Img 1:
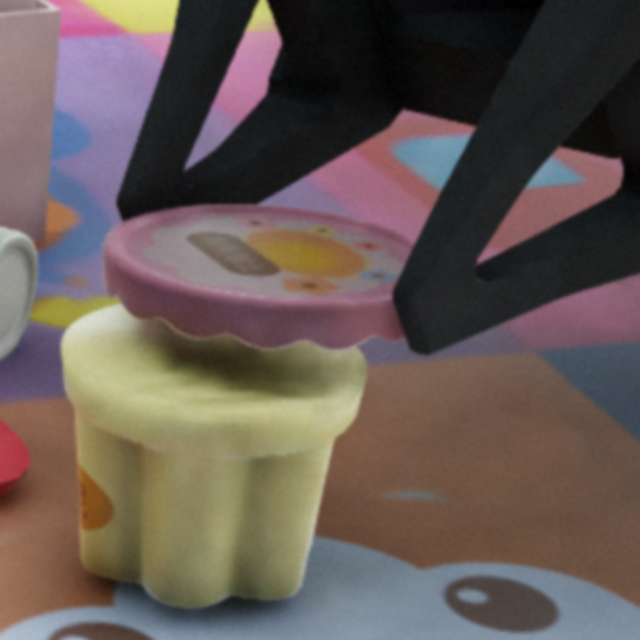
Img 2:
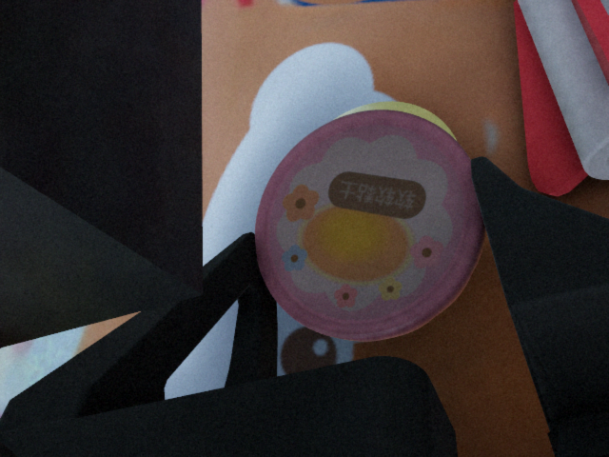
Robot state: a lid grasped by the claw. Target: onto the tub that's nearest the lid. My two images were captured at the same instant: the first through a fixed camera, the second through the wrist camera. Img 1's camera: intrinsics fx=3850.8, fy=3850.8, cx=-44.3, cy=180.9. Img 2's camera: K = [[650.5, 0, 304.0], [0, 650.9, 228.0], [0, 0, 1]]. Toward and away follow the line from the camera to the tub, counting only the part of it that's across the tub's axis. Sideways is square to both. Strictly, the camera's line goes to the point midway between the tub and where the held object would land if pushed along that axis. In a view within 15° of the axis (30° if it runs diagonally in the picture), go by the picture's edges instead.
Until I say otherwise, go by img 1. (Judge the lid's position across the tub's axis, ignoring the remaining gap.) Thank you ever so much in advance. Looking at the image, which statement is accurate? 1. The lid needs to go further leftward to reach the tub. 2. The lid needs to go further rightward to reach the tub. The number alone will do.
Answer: 1
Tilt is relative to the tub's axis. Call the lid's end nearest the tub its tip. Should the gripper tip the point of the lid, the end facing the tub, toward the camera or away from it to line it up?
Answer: Away from it
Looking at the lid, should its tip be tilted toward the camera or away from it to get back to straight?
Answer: away
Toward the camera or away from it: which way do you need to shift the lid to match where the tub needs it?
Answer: Toward
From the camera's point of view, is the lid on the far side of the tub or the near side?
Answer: The far side
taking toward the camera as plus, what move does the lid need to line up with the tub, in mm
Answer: +12.2 mm
